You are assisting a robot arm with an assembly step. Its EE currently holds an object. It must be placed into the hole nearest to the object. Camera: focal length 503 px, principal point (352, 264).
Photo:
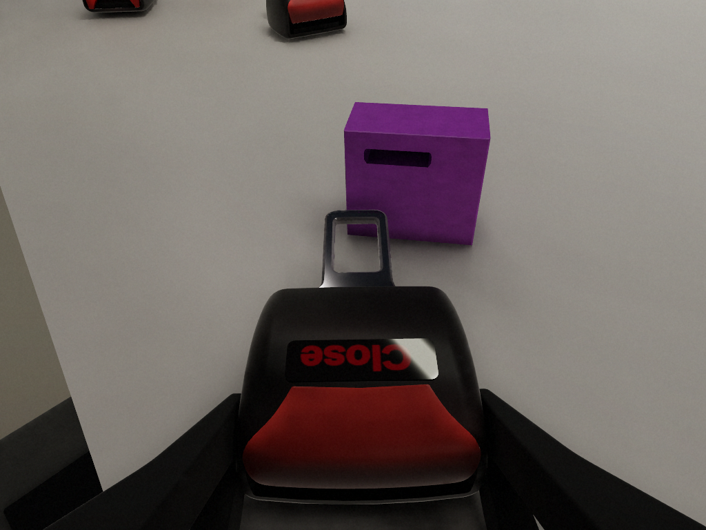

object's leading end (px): (355, 212)
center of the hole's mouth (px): (397, 158)
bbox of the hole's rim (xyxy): [363, 148, 431, 167]
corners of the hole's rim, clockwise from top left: (363, 148), (431, 152), (430, 167), (363, 163)
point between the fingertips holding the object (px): (359, 412)
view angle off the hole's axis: 28.8 degrees
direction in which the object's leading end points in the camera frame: [-0.01, -0.70, 0.71]
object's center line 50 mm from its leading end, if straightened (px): (323, 326)
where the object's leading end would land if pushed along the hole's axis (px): (364, 182)
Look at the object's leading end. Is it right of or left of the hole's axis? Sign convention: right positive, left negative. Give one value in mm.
-9.0
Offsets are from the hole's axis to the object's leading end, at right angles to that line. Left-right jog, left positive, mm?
-9.0 mm
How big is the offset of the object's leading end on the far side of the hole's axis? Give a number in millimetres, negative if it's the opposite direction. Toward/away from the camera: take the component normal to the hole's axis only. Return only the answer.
12.3
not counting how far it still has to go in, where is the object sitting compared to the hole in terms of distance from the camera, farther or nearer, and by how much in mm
farther, 12.3 mm
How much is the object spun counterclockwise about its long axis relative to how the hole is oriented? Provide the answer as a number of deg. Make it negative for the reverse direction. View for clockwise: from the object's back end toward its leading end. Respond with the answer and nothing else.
-0.7
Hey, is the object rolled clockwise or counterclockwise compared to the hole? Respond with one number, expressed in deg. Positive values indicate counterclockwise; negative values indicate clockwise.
-0.7
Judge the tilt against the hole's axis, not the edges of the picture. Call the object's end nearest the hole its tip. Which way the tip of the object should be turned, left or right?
It should be turned to the right.
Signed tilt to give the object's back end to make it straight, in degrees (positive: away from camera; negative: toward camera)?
-2.0°
